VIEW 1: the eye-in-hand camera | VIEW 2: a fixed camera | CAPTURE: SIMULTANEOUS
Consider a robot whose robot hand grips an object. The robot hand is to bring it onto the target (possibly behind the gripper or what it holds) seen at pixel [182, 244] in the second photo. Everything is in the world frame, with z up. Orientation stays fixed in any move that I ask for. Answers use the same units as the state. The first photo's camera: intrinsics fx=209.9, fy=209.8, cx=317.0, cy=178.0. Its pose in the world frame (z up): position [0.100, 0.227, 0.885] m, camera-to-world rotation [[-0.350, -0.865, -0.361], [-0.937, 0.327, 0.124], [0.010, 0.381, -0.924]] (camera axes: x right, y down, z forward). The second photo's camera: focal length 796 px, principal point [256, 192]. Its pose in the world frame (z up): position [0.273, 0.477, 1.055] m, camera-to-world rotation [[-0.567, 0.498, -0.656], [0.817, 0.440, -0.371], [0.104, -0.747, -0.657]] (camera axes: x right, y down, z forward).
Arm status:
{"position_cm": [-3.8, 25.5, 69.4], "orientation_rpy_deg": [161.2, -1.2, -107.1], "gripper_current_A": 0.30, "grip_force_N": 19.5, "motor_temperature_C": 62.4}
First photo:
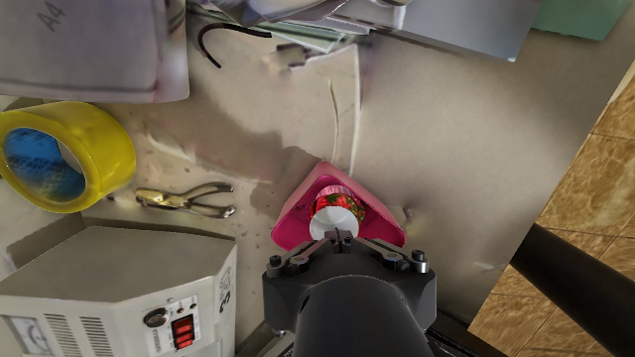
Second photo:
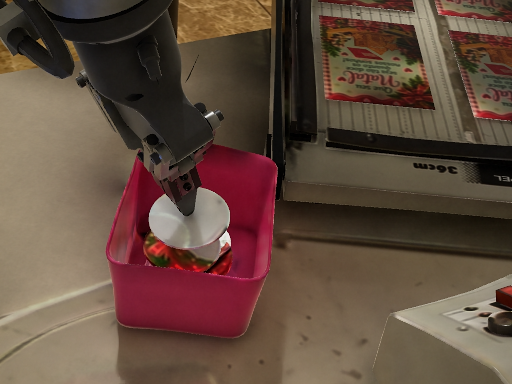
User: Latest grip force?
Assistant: 19.5 N
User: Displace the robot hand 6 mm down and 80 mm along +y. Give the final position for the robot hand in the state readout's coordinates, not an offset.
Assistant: [-3.8, 33.5, 68.8]
